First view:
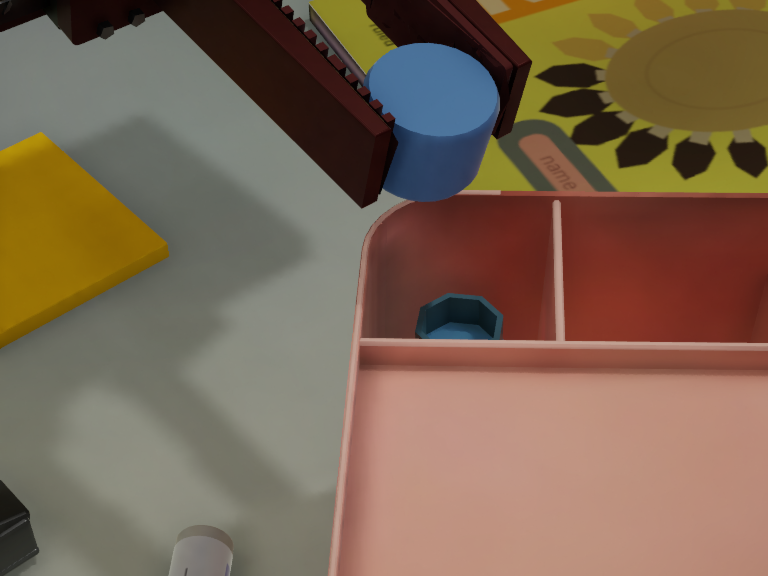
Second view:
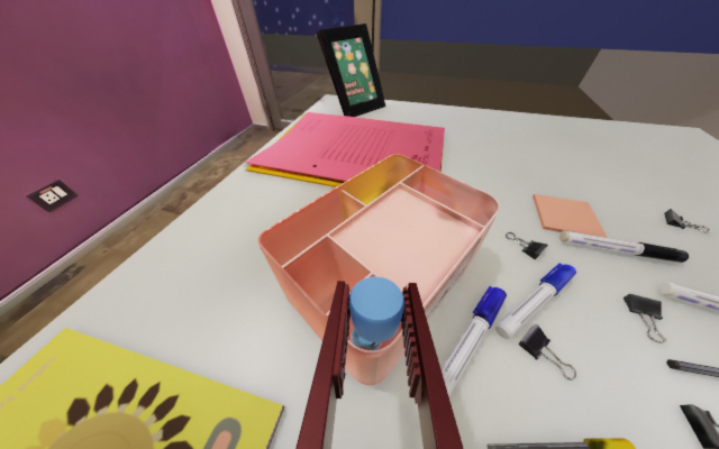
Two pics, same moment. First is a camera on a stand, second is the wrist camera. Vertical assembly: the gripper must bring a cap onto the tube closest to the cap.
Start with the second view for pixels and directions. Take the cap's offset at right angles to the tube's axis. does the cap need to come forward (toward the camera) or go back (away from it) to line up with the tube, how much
back, 8.8 mm
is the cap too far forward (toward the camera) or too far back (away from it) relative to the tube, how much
too far forward, 8.8 mm
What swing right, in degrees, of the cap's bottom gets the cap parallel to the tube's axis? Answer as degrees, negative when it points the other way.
-2
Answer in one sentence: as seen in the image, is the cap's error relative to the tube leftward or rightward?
Its error is rightward.
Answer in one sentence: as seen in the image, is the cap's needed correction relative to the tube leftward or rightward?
Its needed correction is leftward.
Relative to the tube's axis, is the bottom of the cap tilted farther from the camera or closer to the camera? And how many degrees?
Closer, 12°
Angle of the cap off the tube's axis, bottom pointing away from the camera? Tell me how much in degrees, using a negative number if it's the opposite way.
-12
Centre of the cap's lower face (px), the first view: (418, 158)
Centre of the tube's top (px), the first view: (459, 323)
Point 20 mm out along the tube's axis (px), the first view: (460, 259)
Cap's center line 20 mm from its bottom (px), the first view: (432, 91)
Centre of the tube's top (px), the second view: (367, 331)
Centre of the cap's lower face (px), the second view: (375, 321)
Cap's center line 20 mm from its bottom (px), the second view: (376, 297)
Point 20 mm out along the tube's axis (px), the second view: (367, 320)
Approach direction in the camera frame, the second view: [0.01, 0.68, 0.73]
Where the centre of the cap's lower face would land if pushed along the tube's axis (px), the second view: (372, 345)
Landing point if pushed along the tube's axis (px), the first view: (420, 309)
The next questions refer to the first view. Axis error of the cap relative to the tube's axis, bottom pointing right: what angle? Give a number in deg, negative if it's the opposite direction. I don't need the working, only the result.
-9
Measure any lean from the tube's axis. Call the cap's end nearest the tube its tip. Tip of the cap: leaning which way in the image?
Left
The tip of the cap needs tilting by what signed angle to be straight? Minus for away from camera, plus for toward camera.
+9°
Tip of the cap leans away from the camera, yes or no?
Yes
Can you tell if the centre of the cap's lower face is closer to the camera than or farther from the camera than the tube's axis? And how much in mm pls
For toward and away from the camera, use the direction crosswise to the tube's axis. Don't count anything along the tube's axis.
Farther, 4.4 mm
